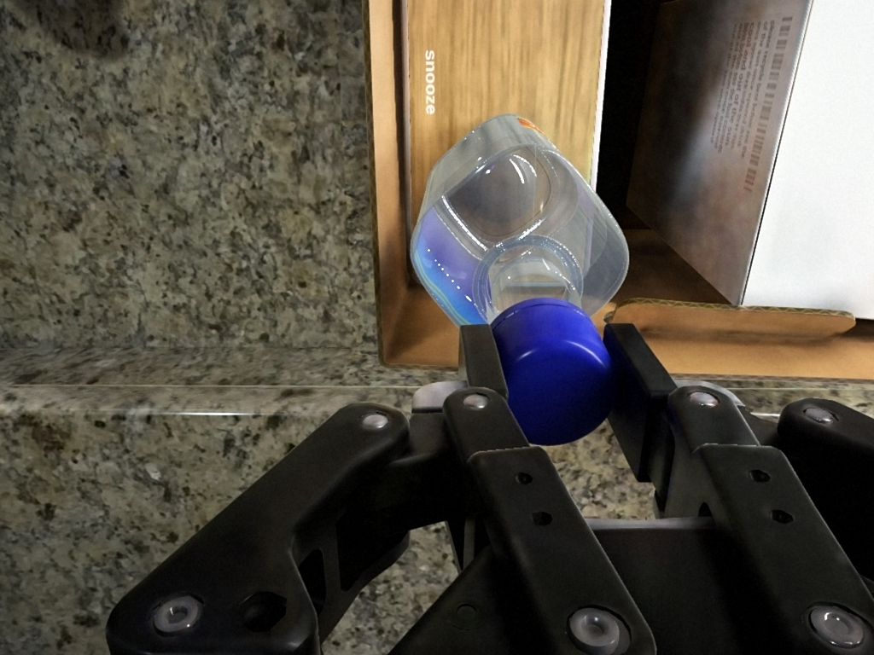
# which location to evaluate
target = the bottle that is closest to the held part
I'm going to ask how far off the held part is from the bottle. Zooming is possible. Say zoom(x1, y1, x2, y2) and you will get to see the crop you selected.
zoom(410, 180, 640, 410)
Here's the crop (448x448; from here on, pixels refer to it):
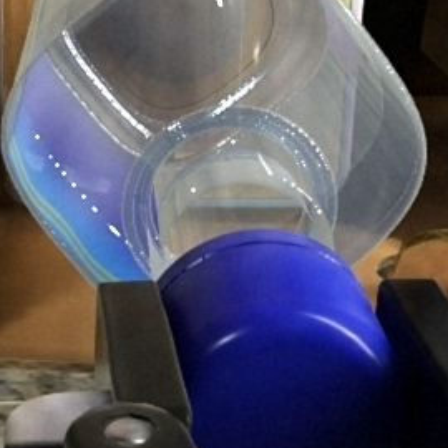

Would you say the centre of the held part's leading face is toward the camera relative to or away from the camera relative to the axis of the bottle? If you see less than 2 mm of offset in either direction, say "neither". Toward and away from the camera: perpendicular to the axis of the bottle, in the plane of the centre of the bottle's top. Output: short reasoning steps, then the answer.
Leading end at [252, 332], bottle at [242, 259]
Gap along the axis ≈ 11.2 mm
Pushed straight on, it lands at [244, 299]
Its miss has a component of 39.7 px away from the camera
Scale that way ≈ 6.68 px/mm
Offset = 39.7 / 6.68 = 5.9 mm
Final answer: Away

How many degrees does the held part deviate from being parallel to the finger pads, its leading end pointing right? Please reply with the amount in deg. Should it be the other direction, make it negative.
0

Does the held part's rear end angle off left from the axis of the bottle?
No

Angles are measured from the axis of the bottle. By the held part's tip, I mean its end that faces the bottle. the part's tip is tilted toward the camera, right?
yes

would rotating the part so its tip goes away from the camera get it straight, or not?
yes

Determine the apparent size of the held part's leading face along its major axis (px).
234

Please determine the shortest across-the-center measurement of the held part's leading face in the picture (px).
198

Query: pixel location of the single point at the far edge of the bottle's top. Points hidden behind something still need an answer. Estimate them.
[263, 340]

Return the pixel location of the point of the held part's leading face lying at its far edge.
[276, 425]

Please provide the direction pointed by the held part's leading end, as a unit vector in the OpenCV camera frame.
[-0.03, -0.46, 0.89]

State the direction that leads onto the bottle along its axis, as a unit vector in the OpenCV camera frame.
[0.04, -0.38, 0.92]

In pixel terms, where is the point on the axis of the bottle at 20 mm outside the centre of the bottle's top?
[258, 317]

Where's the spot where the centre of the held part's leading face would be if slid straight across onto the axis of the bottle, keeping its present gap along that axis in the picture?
[250, 290]

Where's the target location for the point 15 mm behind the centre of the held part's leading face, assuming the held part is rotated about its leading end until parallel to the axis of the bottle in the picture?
[265, 383]

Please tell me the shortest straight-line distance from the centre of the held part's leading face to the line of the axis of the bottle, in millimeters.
6.1
